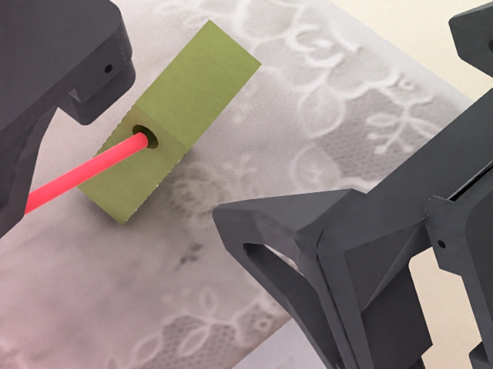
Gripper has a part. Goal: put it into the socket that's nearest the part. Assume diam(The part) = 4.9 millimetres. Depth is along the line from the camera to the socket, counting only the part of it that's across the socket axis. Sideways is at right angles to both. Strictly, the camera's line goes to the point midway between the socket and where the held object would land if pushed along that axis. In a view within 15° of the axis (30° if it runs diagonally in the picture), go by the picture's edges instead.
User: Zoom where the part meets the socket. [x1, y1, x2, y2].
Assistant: [80, 120, 190, 230]
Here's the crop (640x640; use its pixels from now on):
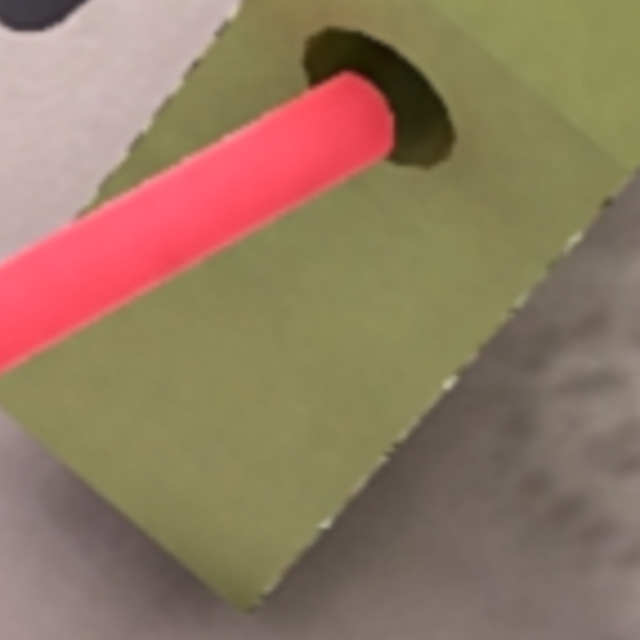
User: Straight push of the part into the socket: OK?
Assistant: No. Tilt the part's rear end 16° to the right and 4° away from the viewer, pivoting on its leading end. Then push it straight in.
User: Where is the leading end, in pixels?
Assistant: (367, 111)
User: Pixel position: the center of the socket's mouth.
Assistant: (378, 98)
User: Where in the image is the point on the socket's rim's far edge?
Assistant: (347, 134)
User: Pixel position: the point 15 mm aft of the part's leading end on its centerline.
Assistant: (152, 232)
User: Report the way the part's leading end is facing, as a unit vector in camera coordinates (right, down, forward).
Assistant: [0.69, -0.42, 0.58]
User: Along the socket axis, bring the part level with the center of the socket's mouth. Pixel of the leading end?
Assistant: (382, 95)
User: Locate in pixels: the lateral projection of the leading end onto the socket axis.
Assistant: (364, 114)
